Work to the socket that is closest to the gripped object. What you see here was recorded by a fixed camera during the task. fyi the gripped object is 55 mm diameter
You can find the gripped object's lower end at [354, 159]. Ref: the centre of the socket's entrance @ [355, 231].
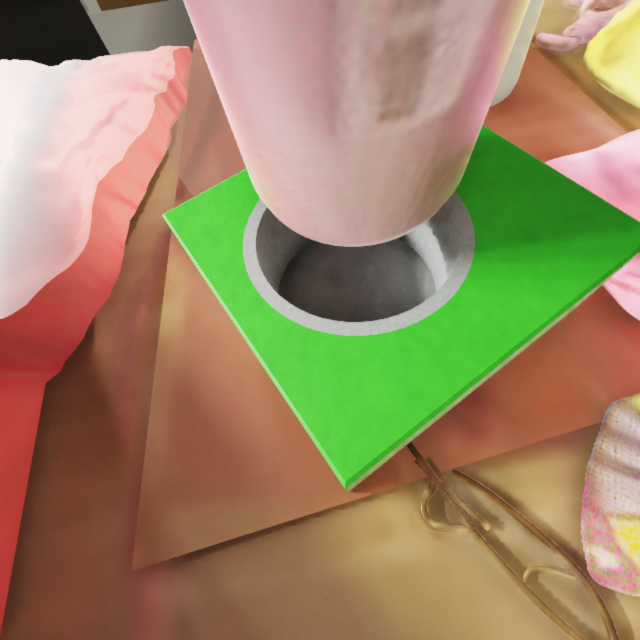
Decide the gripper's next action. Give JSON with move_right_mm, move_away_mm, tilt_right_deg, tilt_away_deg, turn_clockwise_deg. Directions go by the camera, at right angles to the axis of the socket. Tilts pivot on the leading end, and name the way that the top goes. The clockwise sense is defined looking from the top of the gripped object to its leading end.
{"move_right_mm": 0.0, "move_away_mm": -13.4, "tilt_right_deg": 0, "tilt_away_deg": 11, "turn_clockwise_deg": 0}
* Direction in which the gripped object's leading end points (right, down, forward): [0.10, 0.28, 0.96]
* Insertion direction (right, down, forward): [0.09, 0.45, 0.89]
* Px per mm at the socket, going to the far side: 2.8
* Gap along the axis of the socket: 13.0 mm
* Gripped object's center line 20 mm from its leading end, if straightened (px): [354, 79]
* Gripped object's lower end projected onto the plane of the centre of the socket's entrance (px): [354, 196]
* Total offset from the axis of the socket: 13.4 mm
